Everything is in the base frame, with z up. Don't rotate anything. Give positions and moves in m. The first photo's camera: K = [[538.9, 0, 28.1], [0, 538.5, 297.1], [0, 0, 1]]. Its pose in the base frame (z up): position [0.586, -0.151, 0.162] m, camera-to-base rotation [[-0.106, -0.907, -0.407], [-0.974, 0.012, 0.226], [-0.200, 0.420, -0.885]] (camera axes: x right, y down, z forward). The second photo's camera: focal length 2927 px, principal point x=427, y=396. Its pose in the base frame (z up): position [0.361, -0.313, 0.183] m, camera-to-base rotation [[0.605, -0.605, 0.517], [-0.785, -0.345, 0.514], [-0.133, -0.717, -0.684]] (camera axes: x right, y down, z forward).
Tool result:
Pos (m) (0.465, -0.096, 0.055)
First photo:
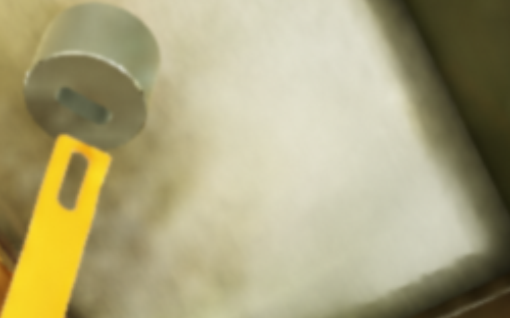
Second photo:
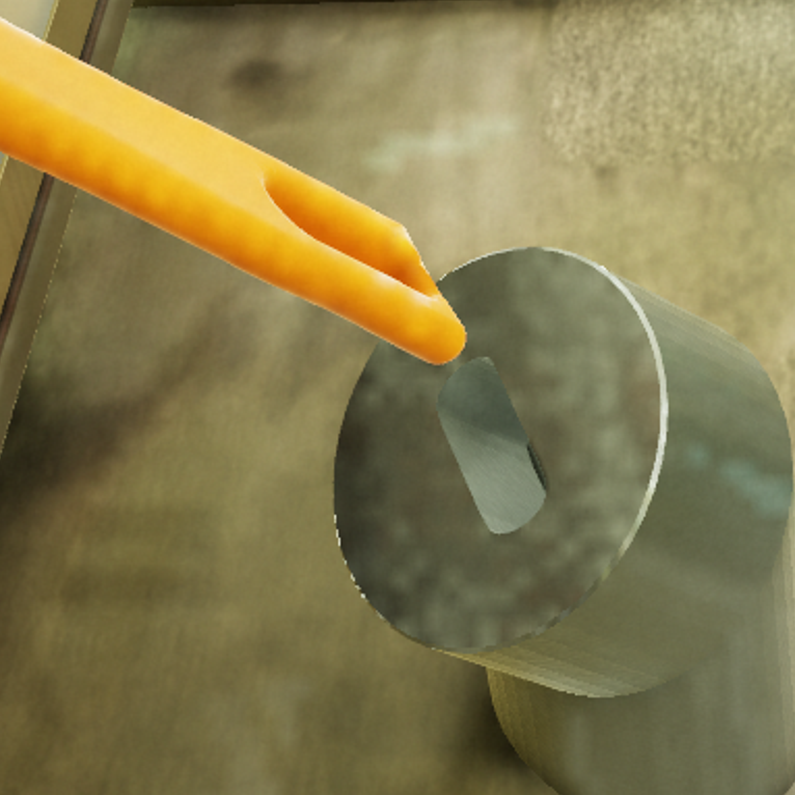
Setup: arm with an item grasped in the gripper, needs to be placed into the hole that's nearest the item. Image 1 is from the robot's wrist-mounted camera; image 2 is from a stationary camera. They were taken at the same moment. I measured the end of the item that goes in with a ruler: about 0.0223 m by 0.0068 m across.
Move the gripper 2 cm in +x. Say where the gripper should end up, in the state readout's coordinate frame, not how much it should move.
(0.485, -0.096, 0.055)
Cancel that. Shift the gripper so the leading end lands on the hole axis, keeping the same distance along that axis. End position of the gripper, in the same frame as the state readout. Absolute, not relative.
(0.456, -0.085, 0.045)
